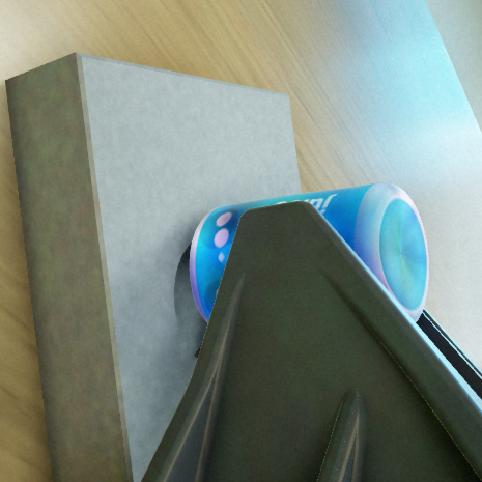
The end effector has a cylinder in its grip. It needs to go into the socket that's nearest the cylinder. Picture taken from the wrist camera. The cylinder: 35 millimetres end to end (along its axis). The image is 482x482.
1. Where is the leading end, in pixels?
(220, 270)

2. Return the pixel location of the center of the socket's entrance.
(216, 299)

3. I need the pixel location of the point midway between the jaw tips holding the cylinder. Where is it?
(314, 235)

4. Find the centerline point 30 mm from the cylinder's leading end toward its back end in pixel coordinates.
(376, 258)

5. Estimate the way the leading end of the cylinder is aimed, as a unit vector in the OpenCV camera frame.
[-0.80, 0.10, 0.59]

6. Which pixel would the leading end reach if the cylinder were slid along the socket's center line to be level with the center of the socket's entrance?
(206, 272)

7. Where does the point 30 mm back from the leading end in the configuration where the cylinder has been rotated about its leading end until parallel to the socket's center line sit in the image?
(376, 253)

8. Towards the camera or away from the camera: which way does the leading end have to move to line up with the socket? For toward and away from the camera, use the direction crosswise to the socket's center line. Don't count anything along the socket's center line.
away

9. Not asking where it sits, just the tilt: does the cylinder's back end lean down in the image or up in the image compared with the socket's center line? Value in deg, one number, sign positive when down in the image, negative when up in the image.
1.2

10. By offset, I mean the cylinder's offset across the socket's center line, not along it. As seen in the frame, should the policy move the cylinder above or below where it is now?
Below

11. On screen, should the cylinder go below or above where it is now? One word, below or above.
below
